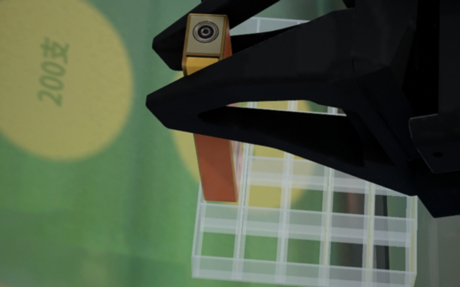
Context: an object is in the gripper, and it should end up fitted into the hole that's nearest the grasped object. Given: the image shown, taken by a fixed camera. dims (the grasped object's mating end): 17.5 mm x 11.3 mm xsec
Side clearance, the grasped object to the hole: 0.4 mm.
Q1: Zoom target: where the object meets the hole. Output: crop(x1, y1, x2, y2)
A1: crop(170, 120, 290, 240)
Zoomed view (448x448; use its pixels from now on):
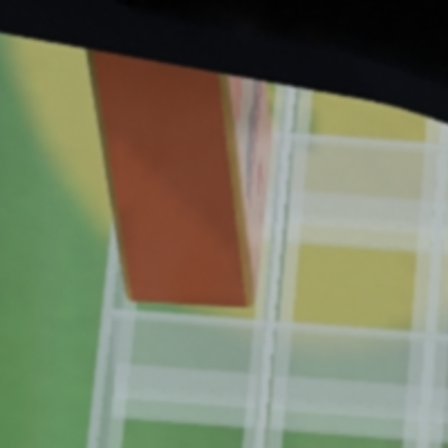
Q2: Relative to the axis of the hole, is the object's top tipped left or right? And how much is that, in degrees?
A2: Left, 4°
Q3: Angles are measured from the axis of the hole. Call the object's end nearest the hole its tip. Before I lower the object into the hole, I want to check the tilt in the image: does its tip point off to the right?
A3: Yes
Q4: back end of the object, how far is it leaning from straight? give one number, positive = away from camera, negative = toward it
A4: -4°
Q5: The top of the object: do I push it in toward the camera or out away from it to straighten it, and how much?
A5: Out away from the camera, 4 degrees
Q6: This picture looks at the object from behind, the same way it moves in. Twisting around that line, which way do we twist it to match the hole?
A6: Counterclockwise.
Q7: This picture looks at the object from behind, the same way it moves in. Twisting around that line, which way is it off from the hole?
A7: Clockwise.
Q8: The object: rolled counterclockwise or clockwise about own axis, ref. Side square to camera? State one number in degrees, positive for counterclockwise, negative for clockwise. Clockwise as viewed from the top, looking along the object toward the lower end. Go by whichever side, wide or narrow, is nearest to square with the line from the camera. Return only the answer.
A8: -12
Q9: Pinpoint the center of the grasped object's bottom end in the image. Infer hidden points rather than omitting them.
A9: [199, 218]
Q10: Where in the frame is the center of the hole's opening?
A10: [198, 222]
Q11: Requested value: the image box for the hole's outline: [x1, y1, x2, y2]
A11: [116, 130, 279, 316]
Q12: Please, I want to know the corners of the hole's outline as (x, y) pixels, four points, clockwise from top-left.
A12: [132, 130], [279, 139], [266, 316], [116, 307]
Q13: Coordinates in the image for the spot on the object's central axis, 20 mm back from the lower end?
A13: [184, 104]
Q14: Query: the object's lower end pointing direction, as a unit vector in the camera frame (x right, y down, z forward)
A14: [0.06, 0.49, 0.87]
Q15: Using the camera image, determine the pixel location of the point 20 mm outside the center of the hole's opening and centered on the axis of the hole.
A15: [201, 94]
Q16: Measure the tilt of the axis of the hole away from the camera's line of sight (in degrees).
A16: 32°
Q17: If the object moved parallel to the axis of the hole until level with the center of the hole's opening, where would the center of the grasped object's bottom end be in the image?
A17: [199, 227]
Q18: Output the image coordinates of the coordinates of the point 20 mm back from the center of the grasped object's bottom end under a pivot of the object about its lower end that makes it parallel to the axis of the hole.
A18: [201, 90]
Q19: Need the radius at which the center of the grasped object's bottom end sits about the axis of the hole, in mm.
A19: 0.6 mm
